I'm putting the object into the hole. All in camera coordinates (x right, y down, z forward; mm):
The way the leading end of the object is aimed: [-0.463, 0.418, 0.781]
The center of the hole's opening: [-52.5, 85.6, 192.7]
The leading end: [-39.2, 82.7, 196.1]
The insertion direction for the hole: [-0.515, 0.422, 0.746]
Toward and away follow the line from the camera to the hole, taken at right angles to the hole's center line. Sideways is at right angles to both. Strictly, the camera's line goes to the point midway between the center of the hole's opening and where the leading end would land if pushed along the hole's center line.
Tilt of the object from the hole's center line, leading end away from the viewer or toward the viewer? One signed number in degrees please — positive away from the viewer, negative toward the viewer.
4
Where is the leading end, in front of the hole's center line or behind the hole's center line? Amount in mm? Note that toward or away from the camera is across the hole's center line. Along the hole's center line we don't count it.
behind, 13 mm
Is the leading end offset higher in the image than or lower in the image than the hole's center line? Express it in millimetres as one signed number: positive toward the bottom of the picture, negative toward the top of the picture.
0
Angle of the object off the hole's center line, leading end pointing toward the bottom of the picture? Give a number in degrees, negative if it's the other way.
0
